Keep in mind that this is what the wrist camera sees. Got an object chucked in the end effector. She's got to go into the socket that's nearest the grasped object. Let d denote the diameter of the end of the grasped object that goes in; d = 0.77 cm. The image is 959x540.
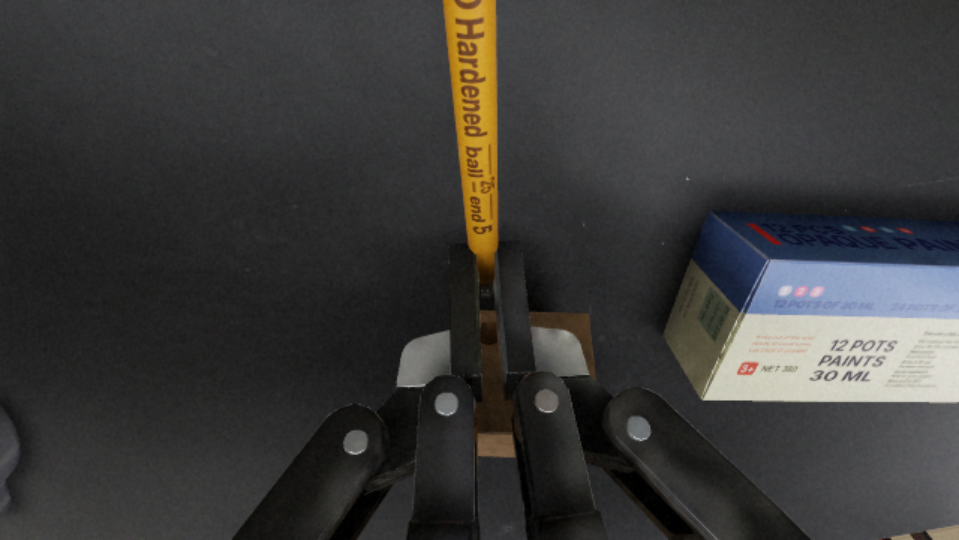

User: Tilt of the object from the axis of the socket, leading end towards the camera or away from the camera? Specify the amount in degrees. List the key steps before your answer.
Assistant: If it were straight, the object would be seen about 30° from end-on
It's seen about 30° from end-on
Its back end leans 30 - 30 = 0°
So: 0°

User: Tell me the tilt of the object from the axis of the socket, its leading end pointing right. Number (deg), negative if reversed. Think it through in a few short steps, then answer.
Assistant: Leading end at (485, 292)
50 mm back along its center line: (478, 174)
If it were straight, that would be at (492, 173)
The difference has a component of 13.2 px left
At about 4.74 px/mm, that's 13.2 / 4.74 = 2.8 mm
Its back end leans asin(2.8 / 50) = 3° that way, so its leading end points right
So: 3

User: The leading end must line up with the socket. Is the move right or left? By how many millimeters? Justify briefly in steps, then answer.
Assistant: Leading end at (485, 292), socket at (489, 332)
Gap along the axis ≈ 32.5 mm
Pushed straight in, it lands at (483, 337)
Its miss has a component of 5.4 px left
Scale that way ≈ 2.75 px/mm
Offset = 5.4 / 2.75 = 2.0 mm
So: 2.0 mm right

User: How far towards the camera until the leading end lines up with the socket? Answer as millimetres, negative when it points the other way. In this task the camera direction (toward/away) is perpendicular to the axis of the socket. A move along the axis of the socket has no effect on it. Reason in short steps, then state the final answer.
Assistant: Leading end at (485, 292), socket at (489, 332)
Gap along the axis ≈ 32.5 mm
Pushed straight in, it lands at (483, 337)
Its miss has a component of 5.0 px towards the camera
Scale that way ≈ 2.52 px/mm
Offset = 5.0 / 2.52 = 2.0 mm
So: -2.0
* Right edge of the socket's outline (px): (502, 333)
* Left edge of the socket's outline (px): (476, 331)
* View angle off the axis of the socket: 25°
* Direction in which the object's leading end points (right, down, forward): [0.04, 0.54, 0.84]
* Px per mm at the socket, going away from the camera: 2.5
